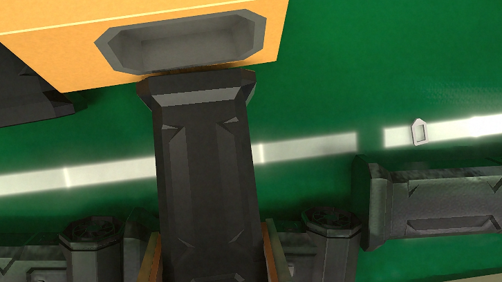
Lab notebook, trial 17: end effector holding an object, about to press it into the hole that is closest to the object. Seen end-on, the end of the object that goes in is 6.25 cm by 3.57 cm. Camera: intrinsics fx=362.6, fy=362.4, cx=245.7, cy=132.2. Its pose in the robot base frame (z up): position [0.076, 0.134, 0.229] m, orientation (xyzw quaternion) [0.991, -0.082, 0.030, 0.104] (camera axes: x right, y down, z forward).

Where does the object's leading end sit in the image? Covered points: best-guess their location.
(197, 83)

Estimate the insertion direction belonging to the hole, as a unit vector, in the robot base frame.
[0.00, 0.88, -0.48]

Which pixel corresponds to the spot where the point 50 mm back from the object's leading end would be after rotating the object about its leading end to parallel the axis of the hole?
(210, 171)

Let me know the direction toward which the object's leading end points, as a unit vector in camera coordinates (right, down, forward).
[-0.12, -0.97, 0.19]

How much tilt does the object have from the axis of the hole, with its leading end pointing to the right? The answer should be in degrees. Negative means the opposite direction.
3

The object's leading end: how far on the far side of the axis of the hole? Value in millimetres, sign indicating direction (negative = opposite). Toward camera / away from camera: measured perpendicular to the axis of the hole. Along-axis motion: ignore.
33.2

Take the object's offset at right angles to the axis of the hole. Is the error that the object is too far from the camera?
Yes

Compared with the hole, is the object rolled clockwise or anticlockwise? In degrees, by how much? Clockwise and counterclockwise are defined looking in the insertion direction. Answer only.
0°

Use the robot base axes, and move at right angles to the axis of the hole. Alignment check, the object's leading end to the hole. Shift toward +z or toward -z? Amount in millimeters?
+z, 29.3 mm

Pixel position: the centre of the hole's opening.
(185, 45)

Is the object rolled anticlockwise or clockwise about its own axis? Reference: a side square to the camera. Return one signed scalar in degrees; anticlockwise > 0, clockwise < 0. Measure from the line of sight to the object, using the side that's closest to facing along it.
3

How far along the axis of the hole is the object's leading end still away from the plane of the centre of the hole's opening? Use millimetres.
4.0 mm

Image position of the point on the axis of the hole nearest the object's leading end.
(186, 53)

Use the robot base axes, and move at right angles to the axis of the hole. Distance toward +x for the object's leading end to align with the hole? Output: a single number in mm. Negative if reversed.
-0.5

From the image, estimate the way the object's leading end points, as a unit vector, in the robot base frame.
[0.06, 0.92, -0.39]

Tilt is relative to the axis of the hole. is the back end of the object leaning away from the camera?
yes

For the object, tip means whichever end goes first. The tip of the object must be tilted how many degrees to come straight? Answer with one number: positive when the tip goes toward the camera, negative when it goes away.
-6°

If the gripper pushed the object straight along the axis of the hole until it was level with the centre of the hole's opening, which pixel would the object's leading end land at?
(196, 76)

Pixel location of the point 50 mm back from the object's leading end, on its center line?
(206, 173)

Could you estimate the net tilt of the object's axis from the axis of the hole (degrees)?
6°
